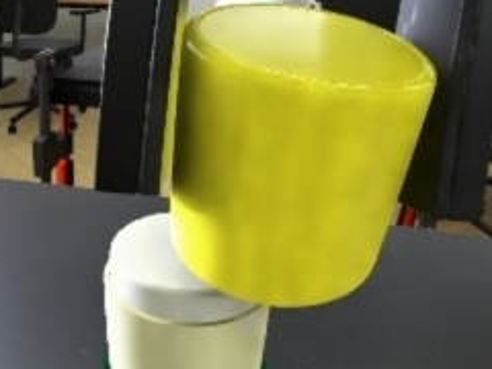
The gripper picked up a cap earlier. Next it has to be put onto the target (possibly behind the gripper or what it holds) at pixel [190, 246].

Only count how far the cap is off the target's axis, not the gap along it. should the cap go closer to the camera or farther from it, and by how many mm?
farther from the camera, 2.4 mm

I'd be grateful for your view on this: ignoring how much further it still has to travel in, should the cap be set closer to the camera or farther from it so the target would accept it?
farther

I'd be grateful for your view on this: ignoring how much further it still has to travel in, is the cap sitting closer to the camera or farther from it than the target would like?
closer

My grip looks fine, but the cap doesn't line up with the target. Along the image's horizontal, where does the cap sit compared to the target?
To the right of it.

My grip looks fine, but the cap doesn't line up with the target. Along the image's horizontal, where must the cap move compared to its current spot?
To the left of it.

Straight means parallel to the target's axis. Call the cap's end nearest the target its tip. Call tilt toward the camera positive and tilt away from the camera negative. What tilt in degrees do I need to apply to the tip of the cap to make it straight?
+12°

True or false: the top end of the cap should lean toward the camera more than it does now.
False

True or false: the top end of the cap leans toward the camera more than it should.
True
